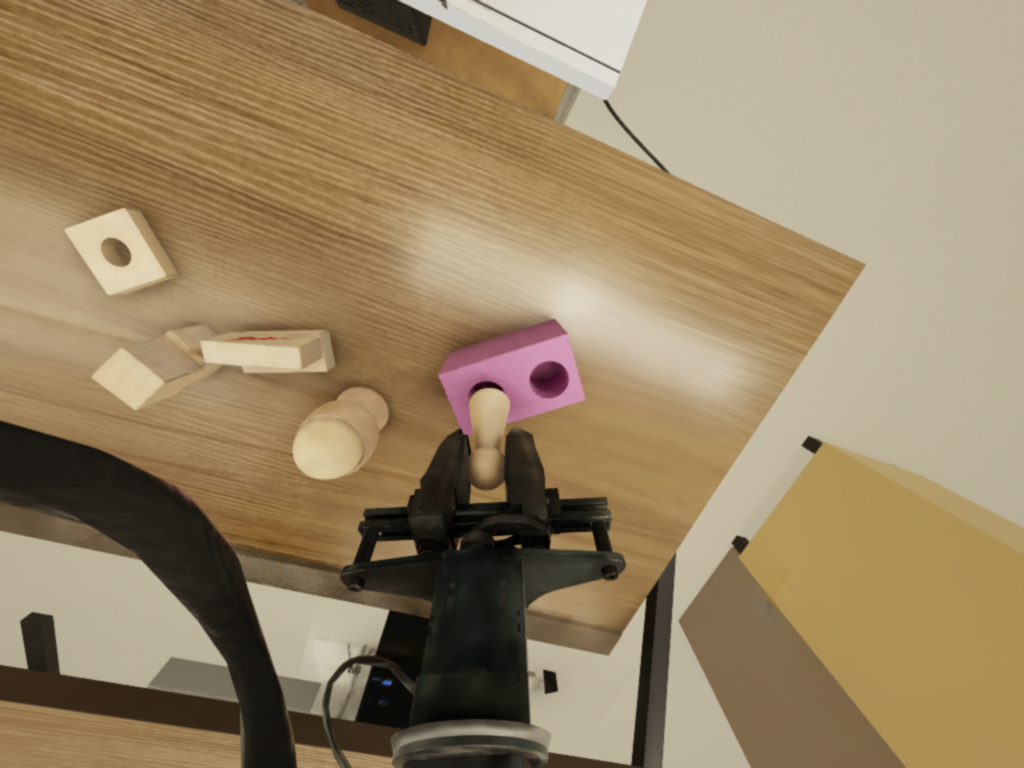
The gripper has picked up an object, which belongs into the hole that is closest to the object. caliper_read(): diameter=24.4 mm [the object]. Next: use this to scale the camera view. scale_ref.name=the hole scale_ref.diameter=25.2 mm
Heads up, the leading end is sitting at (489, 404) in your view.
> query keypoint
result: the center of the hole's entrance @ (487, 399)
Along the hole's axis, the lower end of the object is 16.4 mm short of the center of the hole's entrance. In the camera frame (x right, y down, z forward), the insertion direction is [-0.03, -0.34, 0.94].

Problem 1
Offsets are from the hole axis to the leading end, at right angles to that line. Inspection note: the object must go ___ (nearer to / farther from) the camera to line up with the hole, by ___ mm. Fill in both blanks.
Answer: Farther from, 3.8 mm
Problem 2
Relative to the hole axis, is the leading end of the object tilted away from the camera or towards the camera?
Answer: Towards
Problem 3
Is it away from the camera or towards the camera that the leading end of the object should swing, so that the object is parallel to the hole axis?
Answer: Away
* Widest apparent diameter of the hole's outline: 39 px
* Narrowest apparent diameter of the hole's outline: 36 px
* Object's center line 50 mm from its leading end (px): (486, 468)
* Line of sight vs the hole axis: 23°
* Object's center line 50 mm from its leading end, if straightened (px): (486, 447)
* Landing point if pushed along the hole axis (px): (490, 394)
